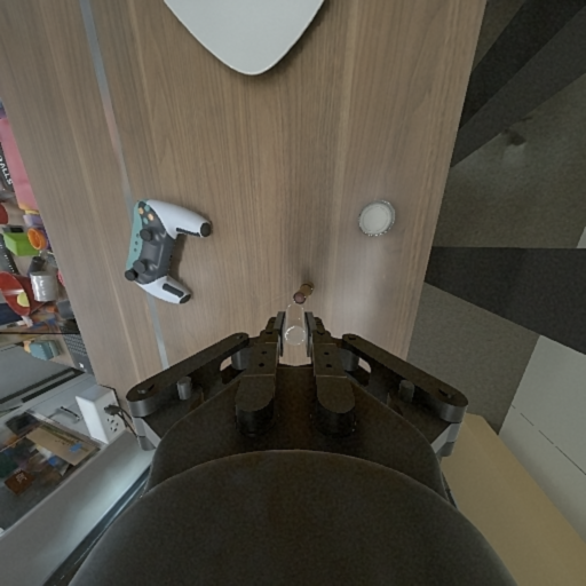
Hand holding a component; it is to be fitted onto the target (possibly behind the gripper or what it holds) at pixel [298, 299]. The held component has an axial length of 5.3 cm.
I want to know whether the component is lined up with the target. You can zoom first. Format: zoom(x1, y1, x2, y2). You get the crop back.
zoom(230, 240, 350, 360)
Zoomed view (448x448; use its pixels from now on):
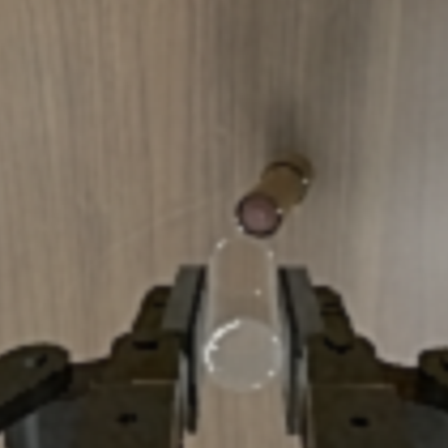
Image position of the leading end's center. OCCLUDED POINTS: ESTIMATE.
[241, 263]
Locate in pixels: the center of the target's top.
[256, 218]
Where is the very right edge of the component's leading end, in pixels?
[273, 263]
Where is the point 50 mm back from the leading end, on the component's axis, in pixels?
[242, 349]
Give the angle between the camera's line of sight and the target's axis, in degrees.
21.6°
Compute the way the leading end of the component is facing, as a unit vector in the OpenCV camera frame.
[0.01, -0.26, 0.96]
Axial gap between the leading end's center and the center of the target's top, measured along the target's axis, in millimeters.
Can't tell exactly from this far: roughly 1 to 22 mm. A closer look would settle it.
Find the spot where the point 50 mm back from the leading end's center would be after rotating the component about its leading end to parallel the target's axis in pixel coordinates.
[182, 345]
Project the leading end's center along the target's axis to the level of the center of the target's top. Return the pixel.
[257, 242]
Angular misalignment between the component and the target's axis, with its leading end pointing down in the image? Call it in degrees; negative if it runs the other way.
-0.1
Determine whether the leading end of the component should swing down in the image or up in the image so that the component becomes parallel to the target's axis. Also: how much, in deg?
down, 0.1°
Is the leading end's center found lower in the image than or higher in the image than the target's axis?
lower
